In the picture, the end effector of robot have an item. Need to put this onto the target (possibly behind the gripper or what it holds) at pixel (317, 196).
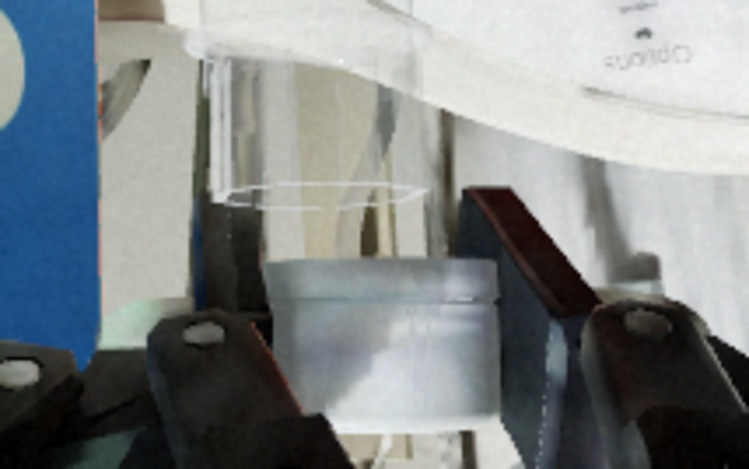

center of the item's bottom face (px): [370, 264]
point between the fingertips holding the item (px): [349, 245]
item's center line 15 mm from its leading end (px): [374, 387]
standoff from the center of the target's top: 7.7 mm
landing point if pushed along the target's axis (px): [367, 202]
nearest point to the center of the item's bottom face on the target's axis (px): [319, 261]
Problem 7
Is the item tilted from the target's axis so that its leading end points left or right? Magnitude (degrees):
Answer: right, 1°
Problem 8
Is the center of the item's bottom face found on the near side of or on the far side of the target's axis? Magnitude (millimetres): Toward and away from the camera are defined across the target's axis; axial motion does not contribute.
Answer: Hard to tell from this view: somewhere between 3.0 mm to the far side and 18.0 mm to the far side. I'd look again from closer, or from another side.
